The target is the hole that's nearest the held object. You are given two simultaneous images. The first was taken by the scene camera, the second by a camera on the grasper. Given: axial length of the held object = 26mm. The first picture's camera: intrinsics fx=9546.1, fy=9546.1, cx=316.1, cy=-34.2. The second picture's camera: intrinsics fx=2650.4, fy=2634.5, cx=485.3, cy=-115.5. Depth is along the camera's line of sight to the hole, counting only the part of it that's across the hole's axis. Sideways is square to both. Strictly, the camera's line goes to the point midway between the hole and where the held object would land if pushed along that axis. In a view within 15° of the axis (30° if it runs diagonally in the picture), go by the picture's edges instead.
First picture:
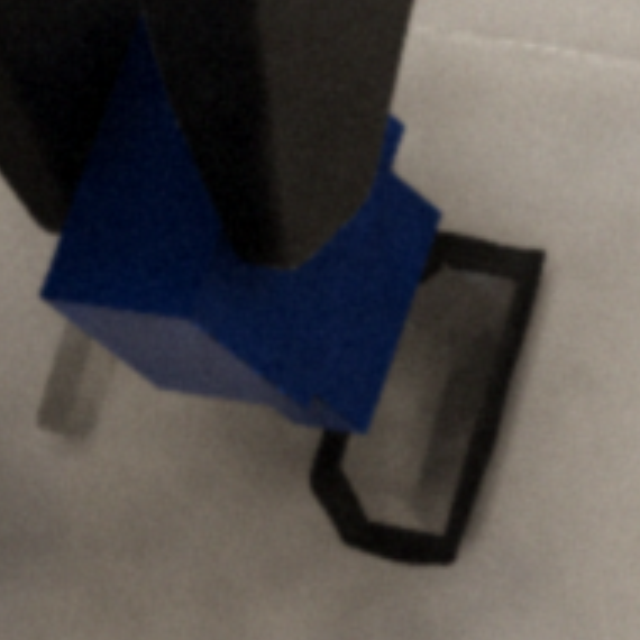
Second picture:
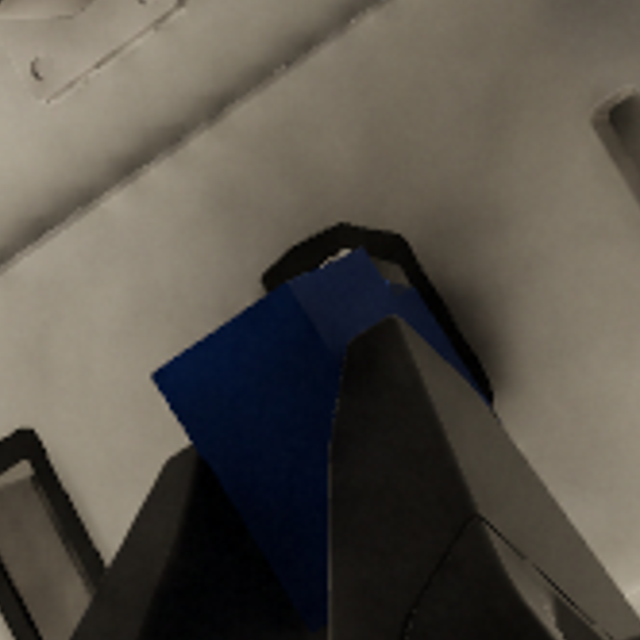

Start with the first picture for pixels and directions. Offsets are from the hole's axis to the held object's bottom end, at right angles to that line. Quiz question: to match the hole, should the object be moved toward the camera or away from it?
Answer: Toward it

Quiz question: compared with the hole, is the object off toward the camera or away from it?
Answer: Away from it

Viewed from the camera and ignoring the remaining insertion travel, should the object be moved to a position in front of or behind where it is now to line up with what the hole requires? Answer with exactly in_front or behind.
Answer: in_front

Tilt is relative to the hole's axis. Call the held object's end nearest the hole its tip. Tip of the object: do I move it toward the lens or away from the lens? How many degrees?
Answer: Away from the lens, 5°

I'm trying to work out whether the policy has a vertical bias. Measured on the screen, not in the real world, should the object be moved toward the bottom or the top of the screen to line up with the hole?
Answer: Bottom

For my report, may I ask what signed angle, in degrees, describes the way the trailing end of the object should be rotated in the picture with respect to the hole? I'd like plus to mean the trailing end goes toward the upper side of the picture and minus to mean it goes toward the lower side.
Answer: -4°

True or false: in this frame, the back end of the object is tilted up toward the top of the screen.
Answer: True
